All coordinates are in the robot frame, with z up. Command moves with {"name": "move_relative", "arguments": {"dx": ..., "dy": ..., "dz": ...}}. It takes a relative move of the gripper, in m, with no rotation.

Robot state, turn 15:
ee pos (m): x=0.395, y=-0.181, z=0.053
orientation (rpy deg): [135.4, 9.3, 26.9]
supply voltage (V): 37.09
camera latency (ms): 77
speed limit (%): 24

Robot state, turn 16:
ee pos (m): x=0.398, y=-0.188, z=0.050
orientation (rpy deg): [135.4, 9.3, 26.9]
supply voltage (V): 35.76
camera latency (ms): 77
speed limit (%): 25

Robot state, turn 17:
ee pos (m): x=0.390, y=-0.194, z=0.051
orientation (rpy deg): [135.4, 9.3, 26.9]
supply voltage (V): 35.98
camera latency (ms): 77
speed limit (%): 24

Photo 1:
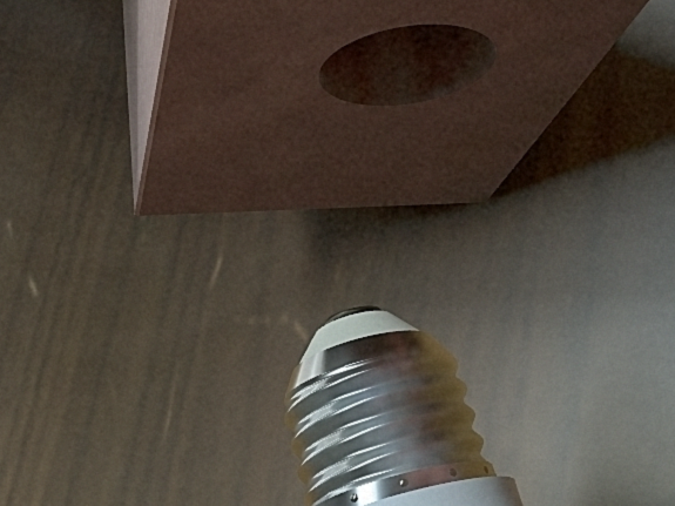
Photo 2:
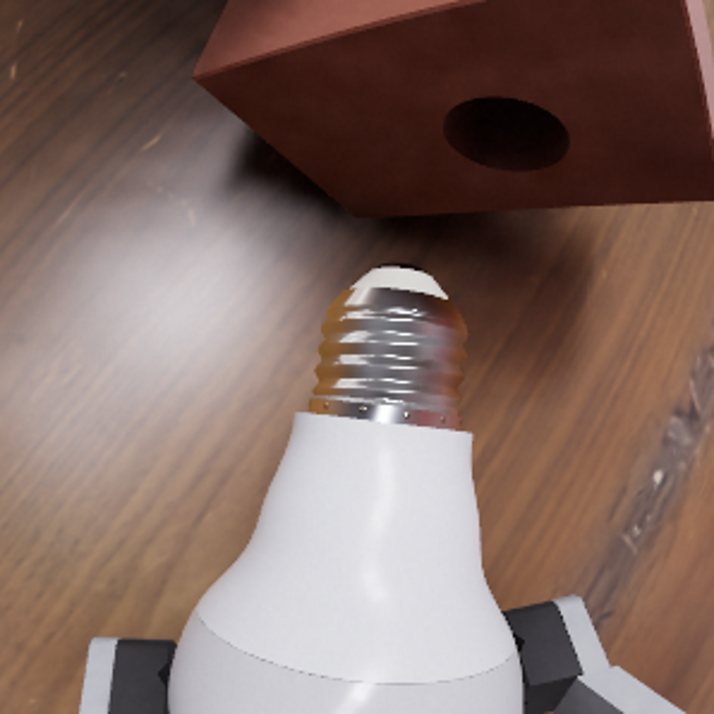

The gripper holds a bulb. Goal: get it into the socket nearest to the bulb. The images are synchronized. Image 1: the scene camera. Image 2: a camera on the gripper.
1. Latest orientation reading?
[135.4, 9.3, 26.9]

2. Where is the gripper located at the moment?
x=0.390, y=-0.194, z=0.051
